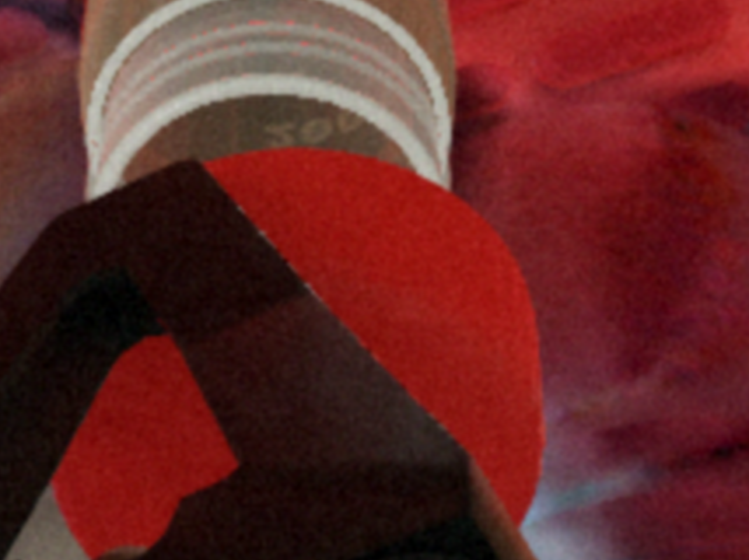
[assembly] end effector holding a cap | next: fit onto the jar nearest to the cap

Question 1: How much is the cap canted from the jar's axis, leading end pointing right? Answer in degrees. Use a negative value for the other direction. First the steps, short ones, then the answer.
Leading end at (297, 344)
10 mm back along its center line: (296, 418)
If it were straight, that would be at (299, 418)
The difference has a component of 2.3 px left
At about 11.71 px/mm, that's 2.3 / 11.71 = 0.2 mm
Its back end leans asin(0.2 / 10) = 1° that way, so its leading end points right
Final answer: 1
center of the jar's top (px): (270, 230)
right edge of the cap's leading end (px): (536, 341)
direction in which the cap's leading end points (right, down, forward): [-0.04, -0.55, 0.84]
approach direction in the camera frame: [-0.06, -0.55, 0.84]
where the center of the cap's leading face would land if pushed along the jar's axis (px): (294, 228)
